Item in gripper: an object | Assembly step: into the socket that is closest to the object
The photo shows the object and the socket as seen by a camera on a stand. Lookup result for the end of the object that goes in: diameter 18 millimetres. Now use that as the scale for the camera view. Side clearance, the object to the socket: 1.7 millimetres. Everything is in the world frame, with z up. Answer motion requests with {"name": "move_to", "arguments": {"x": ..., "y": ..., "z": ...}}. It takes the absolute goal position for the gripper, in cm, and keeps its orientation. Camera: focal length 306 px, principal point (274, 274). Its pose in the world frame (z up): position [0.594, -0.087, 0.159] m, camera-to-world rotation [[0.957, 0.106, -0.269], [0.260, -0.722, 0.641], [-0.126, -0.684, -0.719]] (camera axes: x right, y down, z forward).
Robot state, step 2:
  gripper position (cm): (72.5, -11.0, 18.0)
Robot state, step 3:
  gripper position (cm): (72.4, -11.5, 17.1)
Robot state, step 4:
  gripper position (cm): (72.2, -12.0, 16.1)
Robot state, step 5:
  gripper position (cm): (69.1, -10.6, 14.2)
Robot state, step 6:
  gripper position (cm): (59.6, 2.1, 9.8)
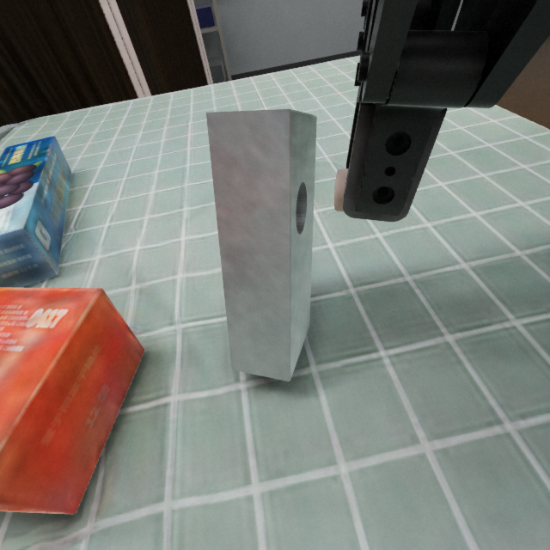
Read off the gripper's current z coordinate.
9.8 cm

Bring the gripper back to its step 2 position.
{"name": "move_to", "arguments": {"x": 72.5, "y": -11.0, "z": 18.0}}

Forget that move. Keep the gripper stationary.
{"name": "move_to", "arguments": {"x": 59.6, "y": 2.1, "z": 9.8}}
